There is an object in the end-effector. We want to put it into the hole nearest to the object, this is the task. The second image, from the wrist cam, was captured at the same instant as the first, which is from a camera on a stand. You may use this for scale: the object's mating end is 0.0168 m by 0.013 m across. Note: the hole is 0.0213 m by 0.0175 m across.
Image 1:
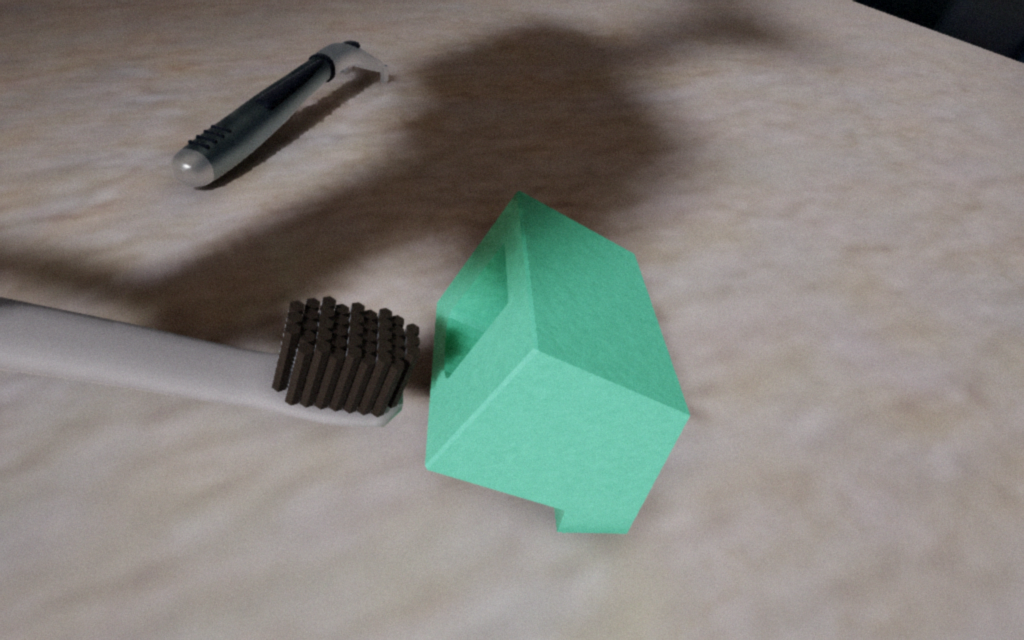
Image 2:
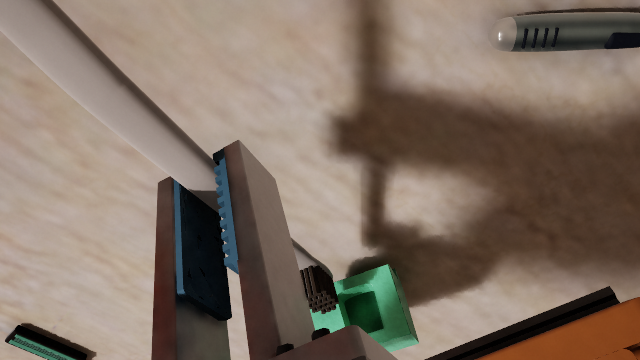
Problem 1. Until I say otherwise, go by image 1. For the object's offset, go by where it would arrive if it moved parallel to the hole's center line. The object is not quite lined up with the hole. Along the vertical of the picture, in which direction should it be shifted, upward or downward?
Upward

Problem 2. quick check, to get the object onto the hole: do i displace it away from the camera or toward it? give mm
away from the camera, 2.6 mm

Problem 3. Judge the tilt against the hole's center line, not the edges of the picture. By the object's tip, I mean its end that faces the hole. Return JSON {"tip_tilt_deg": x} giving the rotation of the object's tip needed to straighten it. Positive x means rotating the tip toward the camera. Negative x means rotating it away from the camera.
{"tip_tilt_deg": -2.5}

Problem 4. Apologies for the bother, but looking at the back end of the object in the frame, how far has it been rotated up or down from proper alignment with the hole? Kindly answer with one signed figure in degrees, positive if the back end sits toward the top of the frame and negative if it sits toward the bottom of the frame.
-10.5°
